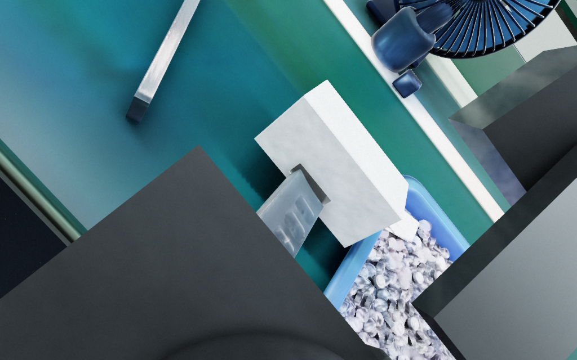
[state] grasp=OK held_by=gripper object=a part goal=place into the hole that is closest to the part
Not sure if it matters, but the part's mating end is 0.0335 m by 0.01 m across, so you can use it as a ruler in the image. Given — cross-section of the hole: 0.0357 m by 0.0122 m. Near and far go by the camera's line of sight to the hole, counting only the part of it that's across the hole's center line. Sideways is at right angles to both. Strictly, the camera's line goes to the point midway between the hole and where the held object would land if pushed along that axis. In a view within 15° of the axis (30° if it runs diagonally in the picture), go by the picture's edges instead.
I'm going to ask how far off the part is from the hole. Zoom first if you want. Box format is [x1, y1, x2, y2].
[240, 130, 350, 240]
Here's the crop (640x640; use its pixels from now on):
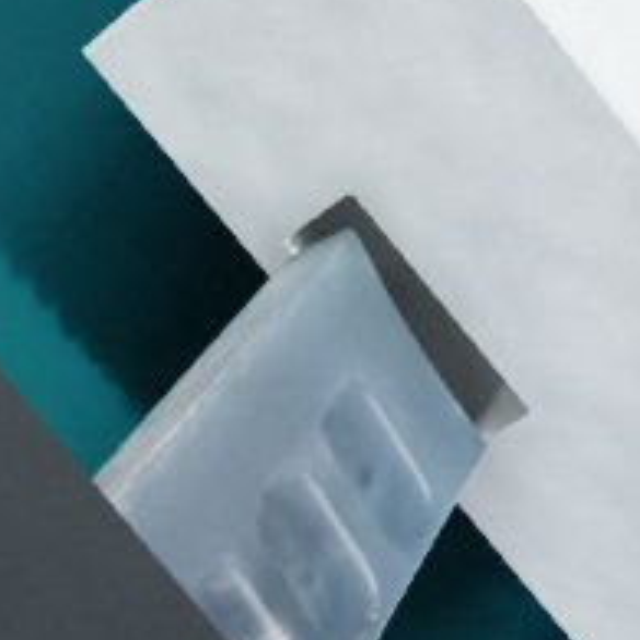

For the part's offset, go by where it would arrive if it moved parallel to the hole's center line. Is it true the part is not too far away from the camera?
No

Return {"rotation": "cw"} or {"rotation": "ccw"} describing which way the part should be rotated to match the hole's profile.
{"rotation": "ccw"}

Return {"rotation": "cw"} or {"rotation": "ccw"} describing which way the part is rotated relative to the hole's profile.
{"rotation": "cw"}

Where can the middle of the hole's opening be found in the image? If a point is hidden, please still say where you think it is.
(406, 326)

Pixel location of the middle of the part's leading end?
(389, 351)

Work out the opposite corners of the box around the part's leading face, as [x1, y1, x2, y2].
[288, 224, 490, 472]

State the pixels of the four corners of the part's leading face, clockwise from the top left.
(288, 255), (352, 224), (490, 446), (425, 472)

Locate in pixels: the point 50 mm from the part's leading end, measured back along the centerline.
(239, 561)

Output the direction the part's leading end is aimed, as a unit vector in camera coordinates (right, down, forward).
[0.36, -0.42, 0.84]

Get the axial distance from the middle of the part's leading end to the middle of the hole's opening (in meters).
0.002 m

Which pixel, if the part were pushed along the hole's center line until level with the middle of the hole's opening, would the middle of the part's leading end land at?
(394, 344)
